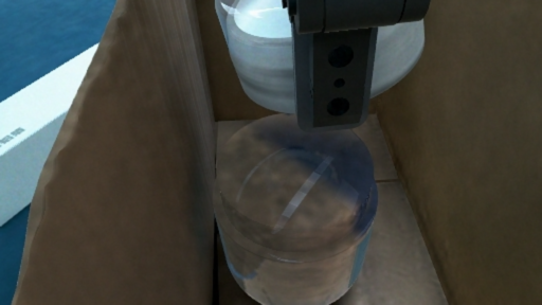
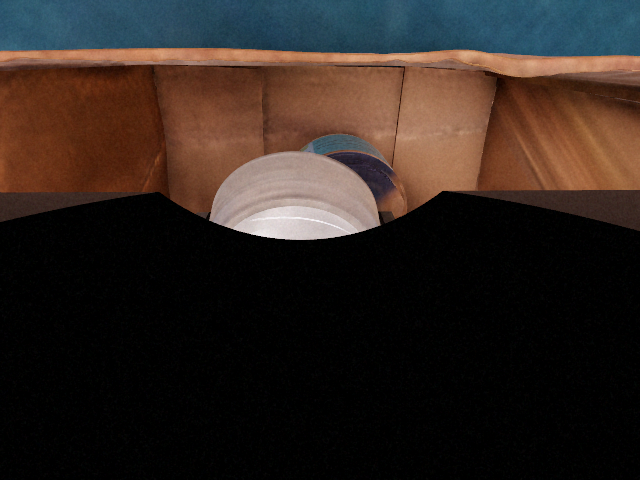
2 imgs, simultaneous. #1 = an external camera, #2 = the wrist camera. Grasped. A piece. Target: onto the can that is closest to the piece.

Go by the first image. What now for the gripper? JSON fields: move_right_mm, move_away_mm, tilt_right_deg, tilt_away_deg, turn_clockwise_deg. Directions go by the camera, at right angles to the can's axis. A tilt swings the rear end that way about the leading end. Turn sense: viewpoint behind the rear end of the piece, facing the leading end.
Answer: {"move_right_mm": -11.2, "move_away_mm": -30.3, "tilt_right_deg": 15, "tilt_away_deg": 1, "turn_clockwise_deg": 0}
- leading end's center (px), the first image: [326, 52]
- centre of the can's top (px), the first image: [294, 162]
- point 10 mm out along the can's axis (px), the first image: [293, 144]
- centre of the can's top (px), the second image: [349, 225]
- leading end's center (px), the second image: [295, 224]
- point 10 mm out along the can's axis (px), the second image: [351, 233]
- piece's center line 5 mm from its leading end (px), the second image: [295, 231]
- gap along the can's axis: 31.5 mm
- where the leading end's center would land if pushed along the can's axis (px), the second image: [295, 197]
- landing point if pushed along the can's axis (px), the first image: [322, 114]
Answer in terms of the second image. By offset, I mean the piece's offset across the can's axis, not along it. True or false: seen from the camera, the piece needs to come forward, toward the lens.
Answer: False
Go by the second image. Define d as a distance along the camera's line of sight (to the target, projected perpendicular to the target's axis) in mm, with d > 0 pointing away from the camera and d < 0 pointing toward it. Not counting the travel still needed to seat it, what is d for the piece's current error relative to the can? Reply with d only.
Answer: -20.5
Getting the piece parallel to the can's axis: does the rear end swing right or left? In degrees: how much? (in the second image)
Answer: 3° right
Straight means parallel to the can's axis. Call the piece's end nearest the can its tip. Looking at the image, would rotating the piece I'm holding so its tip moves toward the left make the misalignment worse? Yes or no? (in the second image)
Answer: No
